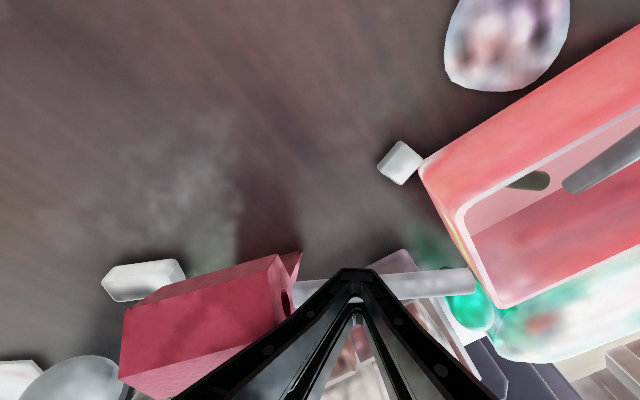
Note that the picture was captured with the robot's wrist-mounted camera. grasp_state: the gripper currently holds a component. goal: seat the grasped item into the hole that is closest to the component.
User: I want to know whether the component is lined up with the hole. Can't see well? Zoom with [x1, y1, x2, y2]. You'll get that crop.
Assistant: [230, 240, 330, 340]
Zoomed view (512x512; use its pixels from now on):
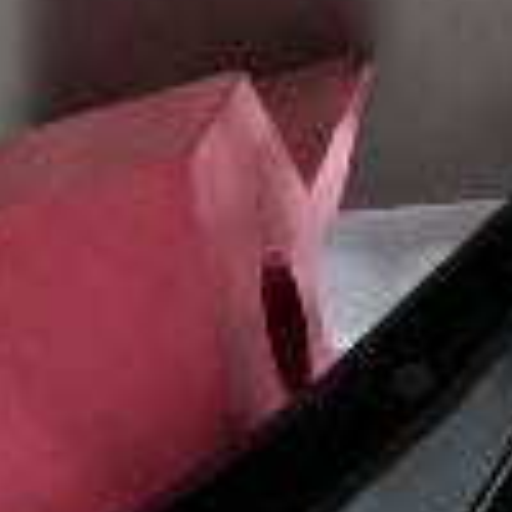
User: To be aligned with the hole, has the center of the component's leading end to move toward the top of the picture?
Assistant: no
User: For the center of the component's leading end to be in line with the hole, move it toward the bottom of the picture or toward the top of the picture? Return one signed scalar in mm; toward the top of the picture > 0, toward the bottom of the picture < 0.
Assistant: -2
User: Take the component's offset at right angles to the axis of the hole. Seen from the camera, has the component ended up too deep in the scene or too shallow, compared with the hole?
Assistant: Too deep
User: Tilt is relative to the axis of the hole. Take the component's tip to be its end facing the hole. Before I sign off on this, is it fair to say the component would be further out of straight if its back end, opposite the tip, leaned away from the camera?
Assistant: Yes
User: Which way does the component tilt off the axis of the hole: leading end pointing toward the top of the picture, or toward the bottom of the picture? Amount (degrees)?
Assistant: 10° up
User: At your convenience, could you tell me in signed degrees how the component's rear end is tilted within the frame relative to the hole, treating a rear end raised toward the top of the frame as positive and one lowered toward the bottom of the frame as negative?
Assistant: -10°
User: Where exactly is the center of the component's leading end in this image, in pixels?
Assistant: [326, 280]
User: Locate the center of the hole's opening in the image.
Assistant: [286, 324]
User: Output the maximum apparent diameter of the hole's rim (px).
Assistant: 161
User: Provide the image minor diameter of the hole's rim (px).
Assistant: 41
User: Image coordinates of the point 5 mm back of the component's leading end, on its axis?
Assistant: [388, 275]
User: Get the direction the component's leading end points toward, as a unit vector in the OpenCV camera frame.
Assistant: [-1.00, 0.09, 0.03]
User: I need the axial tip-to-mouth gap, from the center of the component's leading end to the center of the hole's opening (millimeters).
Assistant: 3
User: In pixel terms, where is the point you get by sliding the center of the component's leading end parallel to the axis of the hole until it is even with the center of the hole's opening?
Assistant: [292, 289]
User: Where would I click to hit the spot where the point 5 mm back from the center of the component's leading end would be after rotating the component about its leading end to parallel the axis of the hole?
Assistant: [386, 263]
